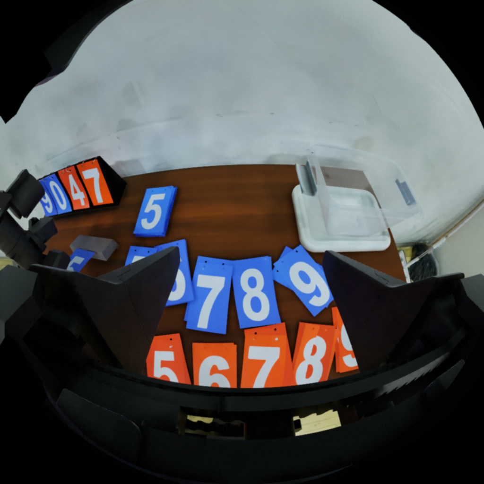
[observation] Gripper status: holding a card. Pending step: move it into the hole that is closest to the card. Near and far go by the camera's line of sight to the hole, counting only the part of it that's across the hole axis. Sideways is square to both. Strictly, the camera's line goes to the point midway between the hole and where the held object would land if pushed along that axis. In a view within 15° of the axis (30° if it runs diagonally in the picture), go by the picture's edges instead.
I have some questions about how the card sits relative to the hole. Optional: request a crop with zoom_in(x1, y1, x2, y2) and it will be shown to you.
zoom_in(40, 200, 140, 300)
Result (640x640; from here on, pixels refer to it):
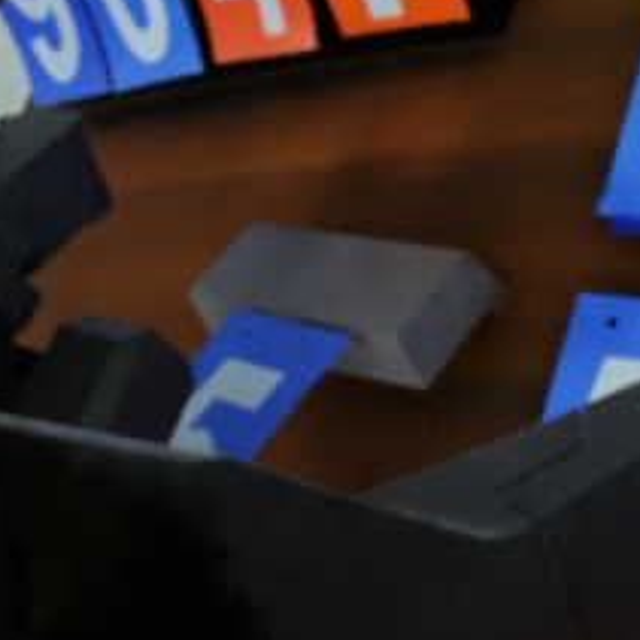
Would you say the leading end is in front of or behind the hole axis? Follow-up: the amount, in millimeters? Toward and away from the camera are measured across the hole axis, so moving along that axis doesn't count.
Unclear from this view: probably between 14.0 mm in front and 1.0 mm in front. A closer look or another angle would help.
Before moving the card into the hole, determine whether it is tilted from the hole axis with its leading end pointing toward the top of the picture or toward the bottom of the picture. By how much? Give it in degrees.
Down, 0.4°
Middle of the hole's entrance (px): [301, 328]
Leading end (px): [292, 320]
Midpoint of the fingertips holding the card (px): [141, 521]
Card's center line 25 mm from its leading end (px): [254, 365]
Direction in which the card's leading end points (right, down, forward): [0.13, -0.63, 0.76]
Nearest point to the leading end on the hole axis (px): [298, 332]
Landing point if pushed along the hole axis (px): [295, 316]
